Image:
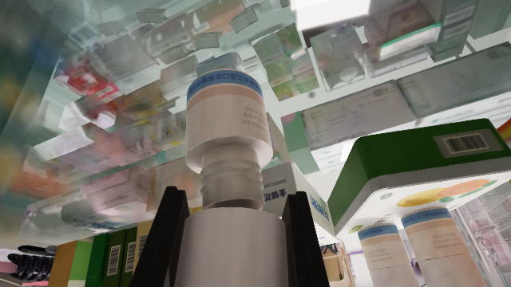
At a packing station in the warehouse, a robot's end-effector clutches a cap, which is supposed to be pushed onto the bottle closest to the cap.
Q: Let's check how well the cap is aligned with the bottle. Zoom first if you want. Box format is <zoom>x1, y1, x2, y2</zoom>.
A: <zoom>150, 117, 320, 287</zoom>
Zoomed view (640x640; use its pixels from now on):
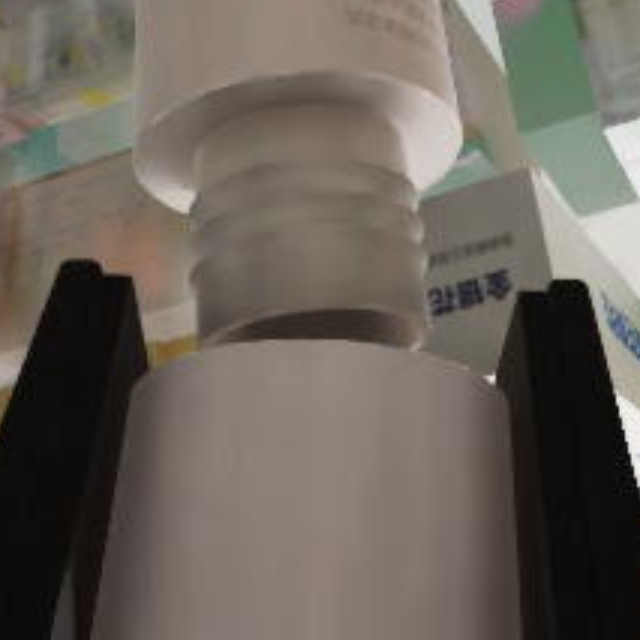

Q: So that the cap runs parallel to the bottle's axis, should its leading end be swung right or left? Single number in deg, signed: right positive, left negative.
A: -8

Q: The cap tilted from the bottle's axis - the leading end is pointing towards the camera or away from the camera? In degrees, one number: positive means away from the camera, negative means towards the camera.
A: 4

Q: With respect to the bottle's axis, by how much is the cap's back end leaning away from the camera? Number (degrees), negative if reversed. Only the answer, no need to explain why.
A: -4

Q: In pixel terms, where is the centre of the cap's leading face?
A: (321, 409)

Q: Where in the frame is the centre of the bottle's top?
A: (316, 345)

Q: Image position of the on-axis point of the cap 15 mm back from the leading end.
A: (313, 559)

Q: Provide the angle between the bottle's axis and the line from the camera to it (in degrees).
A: 72

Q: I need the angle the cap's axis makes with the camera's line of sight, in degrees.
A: 72

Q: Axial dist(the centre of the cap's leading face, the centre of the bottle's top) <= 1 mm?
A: no

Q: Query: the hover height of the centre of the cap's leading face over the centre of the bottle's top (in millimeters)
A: 7.0

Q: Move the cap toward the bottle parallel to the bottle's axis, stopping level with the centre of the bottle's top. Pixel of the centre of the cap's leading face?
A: (316, 346)
